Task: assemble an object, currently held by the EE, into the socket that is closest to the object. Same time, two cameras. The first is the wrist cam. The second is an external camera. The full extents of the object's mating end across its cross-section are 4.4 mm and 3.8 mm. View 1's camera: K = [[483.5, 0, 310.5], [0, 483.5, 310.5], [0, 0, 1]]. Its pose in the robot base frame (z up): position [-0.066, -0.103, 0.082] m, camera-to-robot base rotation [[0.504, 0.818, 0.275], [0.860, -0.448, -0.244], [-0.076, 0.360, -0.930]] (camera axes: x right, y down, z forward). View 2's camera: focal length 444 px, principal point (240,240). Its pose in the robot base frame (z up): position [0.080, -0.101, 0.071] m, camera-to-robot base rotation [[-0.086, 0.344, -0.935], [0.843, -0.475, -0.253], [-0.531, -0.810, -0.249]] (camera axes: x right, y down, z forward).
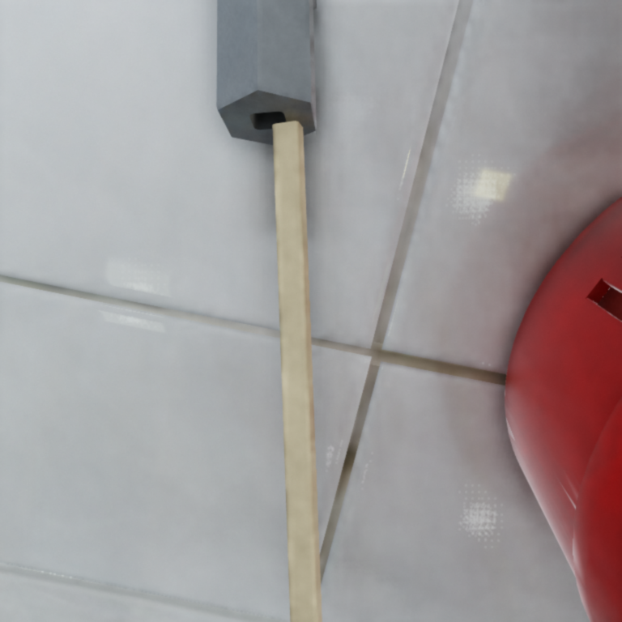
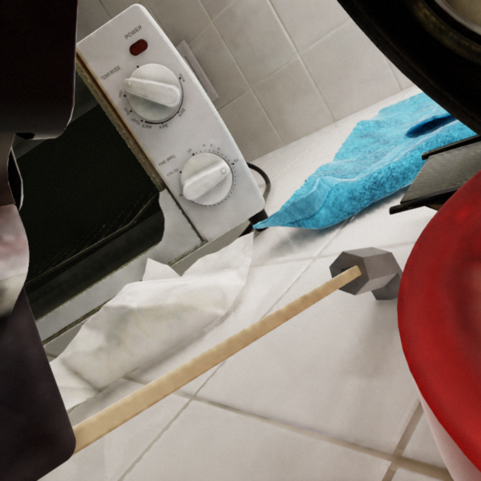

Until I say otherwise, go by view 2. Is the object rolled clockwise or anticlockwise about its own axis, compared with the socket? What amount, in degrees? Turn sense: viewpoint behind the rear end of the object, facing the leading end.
Anticlockwise, 9°

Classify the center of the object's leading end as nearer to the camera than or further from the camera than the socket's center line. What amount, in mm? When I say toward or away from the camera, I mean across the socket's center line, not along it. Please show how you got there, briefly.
View 2: leading end at (354,272), socket at (348,273)
View 1: leading end at (287,126), socket at (268,120)
Let g be the gap along the axis, d the offset away from view 2's camera, and s the offset downward in view 2
s ≈ 0.0 mm
In view 2 it looks -2.2 mm out along the axis: 0.47 g + 0.88 d = -2.2
In view 1 it looks 0.8 mm out along the axis: 0.86 g + 0.08 d + 0.5 s = 0.8
Solving: g = 1.2 mm, d = -3.2 mm
Answer: Nearer, 3.2 mm

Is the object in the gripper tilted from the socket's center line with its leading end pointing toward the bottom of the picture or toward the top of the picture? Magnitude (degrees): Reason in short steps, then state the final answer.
Leading end at (354,272)
50 mm back along its center line: (280,316)
If it were straight, that would be at (272,290)
The difference has a component of 27.3 px toward the bottom of the picture
At about 3.61 px/mm, that's 27.3 / 3.61 = 7.6 mm
Its rear end leans asin(7.6 / 50) = 9° that way, so its leading end points toward the top of the picture
Answer: Up, 9°

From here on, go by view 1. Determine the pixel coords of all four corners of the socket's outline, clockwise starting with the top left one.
(248,113), (283,111), (288,127), (255,130)

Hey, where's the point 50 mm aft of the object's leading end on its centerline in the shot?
(299,436)

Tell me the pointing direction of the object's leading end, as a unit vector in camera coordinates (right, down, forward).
[-0.04, -1.00, 0.00]

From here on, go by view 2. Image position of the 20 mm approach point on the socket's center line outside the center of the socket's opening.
(320,279)

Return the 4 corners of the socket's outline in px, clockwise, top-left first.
(340,268), (353,265), (357,278), (343,281)

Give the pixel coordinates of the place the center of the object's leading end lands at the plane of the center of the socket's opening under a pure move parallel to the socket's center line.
(356,271)

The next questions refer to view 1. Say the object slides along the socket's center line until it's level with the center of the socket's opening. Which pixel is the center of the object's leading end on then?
(287,119)
